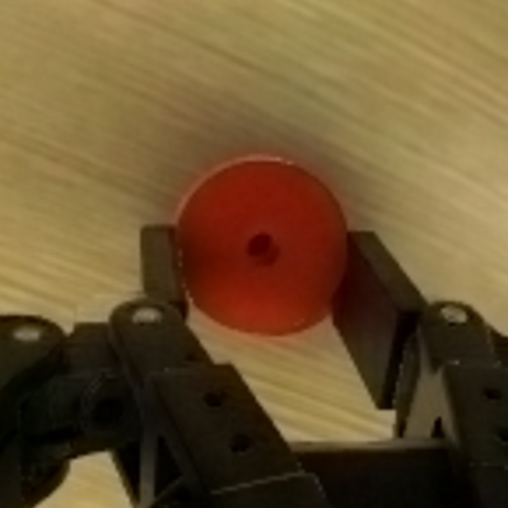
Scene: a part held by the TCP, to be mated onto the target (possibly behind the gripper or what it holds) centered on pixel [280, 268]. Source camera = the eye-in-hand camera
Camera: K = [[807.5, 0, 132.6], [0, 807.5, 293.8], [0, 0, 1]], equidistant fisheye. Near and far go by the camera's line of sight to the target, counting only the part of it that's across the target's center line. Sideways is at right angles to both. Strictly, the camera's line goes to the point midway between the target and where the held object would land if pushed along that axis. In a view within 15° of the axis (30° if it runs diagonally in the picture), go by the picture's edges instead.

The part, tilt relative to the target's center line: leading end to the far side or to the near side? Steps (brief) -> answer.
Leading end at (255, 240)
10 mm back along its center line: (264, 249)
If it were straight, that would be at (262, 257)
The difference has a component of 6.6 px to the near side
At about 4.55 px/mm, that's 6.6 / 4.55 = 1.5 mm
Its tail end leans asin(1.5 / 10) = 9° that way, so its leading end points to the far side
=> Far side
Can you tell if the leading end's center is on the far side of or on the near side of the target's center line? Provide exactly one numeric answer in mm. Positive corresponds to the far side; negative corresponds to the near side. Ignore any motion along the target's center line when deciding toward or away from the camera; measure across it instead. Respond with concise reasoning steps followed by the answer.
Leading end at (255, 240), target at (280, 268)
Gap along the axis ≈ 10.3 mm
Pushed straight on, it lands at (250, 224)
Its miss has a component of 51.8 px to the near side
Scale that way ≈ 4.04 px/mm
Offset = 51.8 / 4.04 = 12.8 mm
=> -12.8
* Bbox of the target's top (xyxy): [203, 192, 356, 338]
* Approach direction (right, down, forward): [0.01, -0.41, 0.91]
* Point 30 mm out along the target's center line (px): (303, 326)
